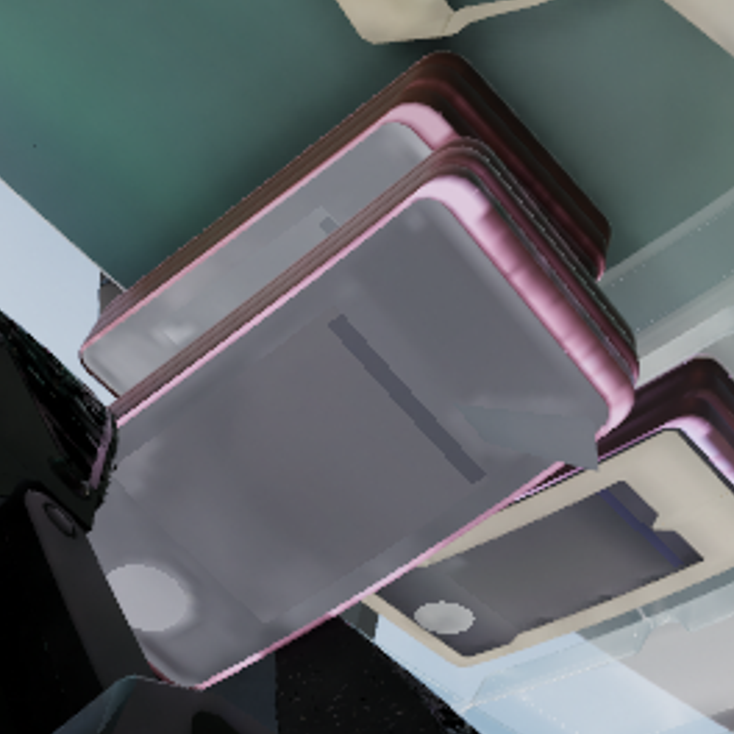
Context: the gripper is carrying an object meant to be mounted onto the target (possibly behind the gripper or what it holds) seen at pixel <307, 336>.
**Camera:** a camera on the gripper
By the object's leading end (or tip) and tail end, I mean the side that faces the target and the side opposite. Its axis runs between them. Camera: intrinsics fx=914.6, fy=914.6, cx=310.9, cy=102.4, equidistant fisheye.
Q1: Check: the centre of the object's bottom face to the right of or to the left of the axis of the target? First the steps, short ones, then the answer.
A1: Leading end at (318, 424), target at (307, 336)
Gap along the axis ≈ 20.8 mm
Pushed straight on, it lands at (341, 350)
Its miss has a component of 36.5 px to the right
Scale that way ≈ 5.15 px/mm
Offset = 36.5 / 5.15 = 7.1 mm
Final answer: right
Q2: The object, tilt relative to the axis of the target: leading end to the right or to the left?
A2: left
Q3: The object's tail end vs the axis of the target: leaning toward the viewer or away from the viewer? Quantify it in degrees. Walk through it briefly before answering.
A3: If it were straight, the object would be seen about 47° from end-on
It's seen about 27° from end-on
Its tail end leans 47 - 27 = 20° toward the viewer, so its leading end points away from the viewer
Final answer: 20° toward
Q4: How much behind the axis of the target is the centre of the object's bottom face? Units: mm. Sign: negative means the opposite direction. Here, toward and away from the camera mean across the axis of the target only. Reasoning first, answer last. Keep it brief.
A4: Leading end at (318, 424), target at (307, 336)
Gap along the axis ≈ 20.8 mm
Pushed straight on, it lands at (341, 350)
Its miss has a component of 3.2 px away from the viewer
Scale that way ≈ 3.79 px/mm
Offset = 3.2 / 3.79 = 0.8 mm
Final answer: 0.8
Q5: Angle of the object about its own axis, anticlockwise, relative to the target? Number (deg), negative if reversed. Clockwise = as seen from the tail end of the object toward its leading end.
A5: -1
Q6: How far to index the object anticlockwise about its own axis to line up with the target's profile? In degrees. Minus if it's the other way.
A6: 1
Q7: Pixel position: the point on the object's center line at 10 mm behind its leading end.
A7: (315, 451)
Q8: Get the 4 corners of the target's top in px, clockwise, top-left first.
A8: (63, 347), (420, 92), (606, 306), (230, 496)
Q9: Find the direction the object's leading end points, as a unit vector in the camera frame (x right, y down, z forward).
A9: [0.05, -0.11, 0.99]
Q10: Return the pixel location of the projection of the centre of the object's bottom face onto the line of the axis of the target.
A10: (281, 409)
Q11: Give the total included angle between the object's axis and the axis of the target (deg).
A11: 21
